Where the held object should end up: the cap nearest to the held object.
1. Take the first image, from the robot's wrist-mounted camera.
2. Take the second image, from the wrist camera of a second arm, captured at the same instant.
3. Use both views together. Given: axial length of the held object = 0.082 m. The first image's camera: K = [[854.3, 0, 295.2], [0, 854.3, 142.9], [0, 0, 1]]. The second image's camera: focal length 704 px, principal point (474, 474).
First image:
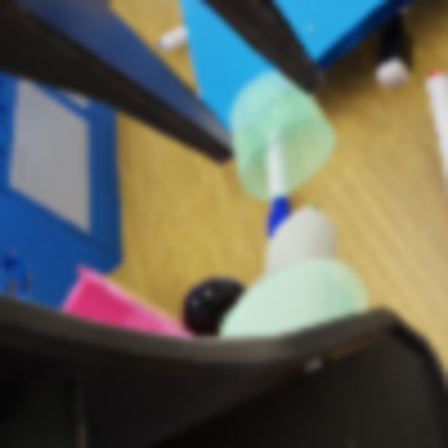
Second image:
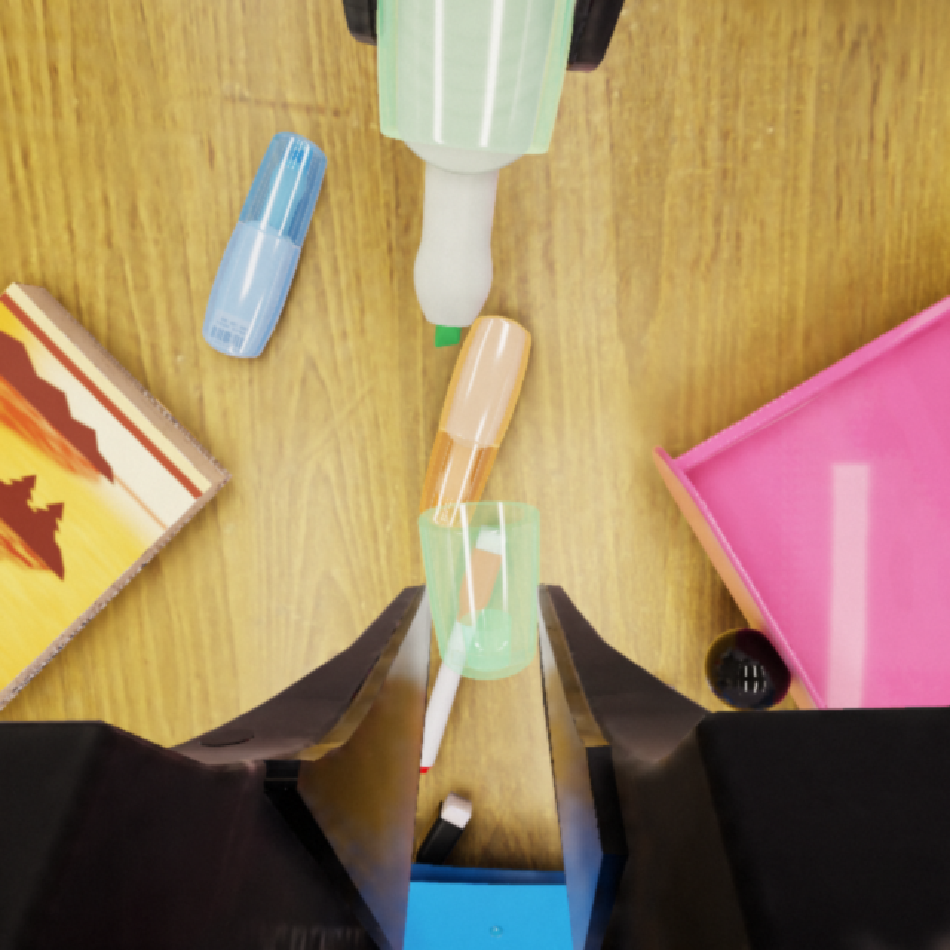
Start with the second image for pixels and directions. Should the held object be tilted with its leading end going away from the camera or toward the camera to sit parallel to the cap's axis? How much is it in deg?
toward, 13.3 degrees
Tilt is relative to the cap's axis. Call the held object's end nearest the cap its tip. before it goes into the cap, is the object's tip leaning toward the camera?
no
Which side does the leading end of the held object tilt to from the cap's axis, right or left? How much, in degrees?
left, 9.0 degrees
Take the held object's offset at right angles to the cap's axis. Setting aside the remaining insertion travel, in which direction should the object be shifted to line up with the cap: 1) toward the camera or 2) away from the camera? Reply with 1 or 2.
2
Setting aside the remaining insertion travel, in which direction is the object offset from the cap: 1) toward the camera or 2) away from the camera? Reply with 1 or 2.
1
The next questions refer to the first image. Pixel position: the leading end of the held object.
(307, 210)
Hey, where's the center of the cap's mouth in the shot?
(288, 159)
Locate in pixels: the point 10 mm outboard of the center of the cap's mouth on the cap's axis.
(296, 180)
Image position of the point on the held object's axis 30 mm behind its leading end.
(294, 302)
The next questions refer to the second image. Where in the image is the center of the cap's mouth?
(478, 515)
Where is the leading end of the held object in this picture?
(446, 348)
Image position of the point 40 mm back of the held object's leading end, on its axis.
(469, 91)
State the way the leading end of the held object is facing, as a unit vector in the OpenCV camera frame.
[-0.11, 0.83, 0.55]
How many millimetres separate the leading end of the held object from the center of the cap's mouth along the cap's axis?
36 mm
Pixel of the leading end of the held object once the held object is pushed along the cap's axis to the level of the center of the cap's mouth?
(460, 533)
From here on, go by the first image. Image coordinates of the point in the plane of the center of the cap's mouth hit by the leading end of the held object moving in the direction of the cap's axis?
(275, 128)
